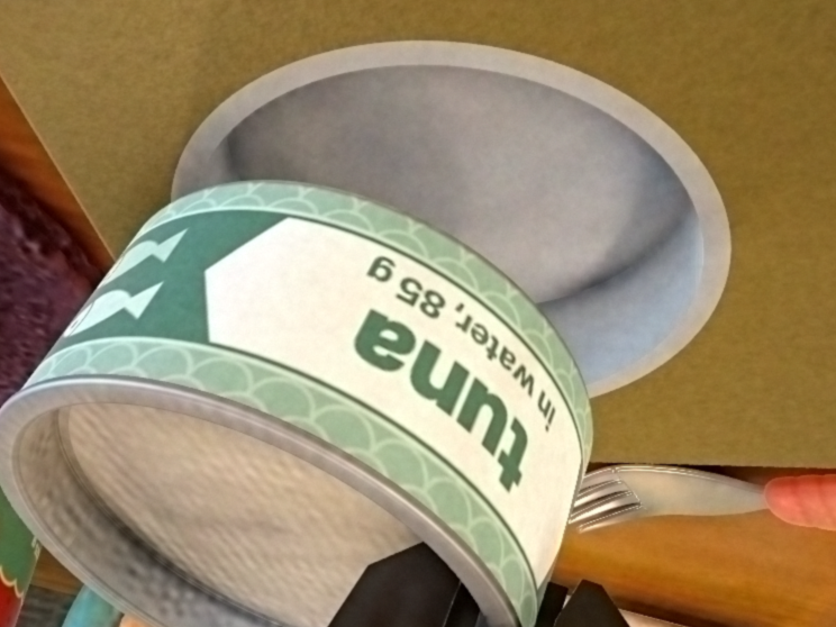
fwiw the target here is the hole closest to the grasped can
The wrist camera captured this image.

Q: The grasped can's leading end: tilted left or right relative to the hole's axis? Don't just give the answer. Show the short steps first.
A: Leading end at (350, 373)
30 mm back along its center line: (251, 565)
If it were straight, that would be at (308, 588)
The difference has a component of 59.2 px left
At about 8.72 px/mm, that's 59.2 / 8.72 = 6.8 mm
Its tail end leans asin(6.8 / 30) = 13° that way, so its leading end points right
=> right
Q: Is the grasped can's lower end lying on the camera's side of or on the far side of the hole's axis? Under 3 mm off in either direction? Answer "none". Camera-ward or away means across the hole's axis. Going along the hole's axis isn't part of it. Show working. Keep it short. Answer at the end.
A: Leading end at (350, 373), hole at (441, 264)
Gap along the axis ≈ 18.5 mm
Pushed straight in, it lands at (372, 263)
Its miss has a component of 10.7 px away from the camera
Scale that way ≈ 4.62 px/mm
Offset = 10.7 / 4.62 = 2.3 mm
=> none
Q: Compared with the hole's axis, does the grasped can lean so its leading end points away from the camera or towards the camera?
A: away
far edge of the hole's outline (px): (412, 396)
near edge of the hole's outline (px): (484, 69)
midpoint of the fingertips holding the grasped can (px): (513, 607)
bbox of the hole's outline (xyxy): [194, 65, 703, 401]
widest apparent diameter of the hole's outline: 510 px
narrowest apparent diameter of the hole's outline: 332 px
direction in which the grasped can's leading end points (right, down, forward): [0.38, -0.74, 0.56]
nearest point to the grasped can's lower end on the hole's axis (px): (424, 376)
